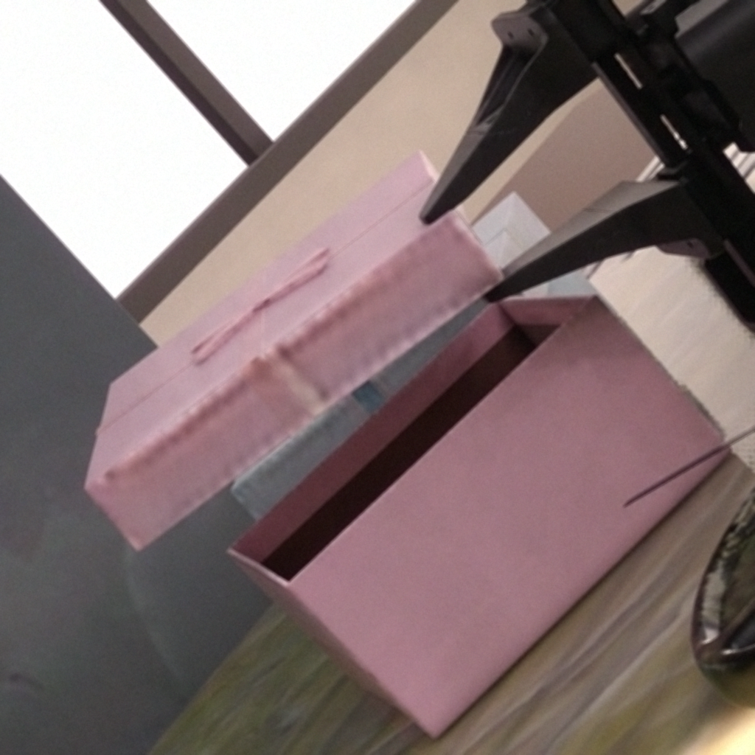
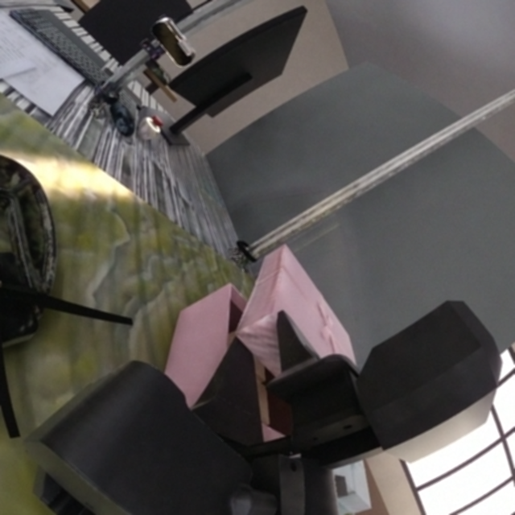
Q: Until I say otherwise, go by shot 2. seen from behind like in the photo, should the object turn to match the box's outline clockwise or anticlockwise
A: anticlockwise
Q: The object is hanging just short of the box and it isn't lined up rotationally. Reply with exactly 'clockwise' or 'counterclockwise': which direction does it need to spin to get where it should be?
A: counterclockwise
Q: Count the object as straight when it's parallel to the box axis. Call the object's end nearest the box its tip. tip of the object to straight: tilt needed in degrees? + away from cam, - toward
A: -5°
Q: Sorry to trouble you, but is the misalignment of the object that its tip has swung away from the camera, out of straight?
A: Yes
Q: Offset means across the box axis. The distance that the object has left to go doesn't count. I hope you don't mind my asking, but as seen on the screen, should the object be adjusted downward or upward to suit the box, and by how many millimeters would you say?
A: Downward, 12 mm
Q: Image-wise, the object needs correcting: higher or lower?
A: Lower
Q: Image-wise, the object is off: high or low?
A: High
